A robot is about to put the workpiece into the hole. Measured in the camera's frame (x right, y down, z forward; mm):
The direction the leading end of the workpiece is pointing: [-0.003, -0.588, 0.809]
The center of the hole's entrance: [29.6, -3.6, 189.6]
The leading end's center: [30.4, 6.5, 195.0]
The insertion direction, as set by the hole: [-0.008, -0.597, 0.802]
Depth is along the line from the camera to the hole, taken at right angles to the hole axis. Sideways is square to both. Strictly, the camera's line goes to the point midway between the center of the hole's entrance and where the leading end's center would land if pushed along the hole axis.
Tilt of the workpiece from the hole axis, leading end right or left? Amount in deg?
0 degrees

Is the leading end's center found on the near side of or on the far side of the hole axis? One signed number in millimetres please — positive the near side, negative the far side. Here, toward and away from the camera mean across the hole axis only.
-11.1

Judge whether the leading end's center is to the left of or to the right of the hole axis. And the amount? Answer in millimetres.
Left, 2.2 mm

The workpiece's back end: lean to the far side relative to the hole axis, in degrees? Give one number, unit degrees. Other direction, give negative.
-1
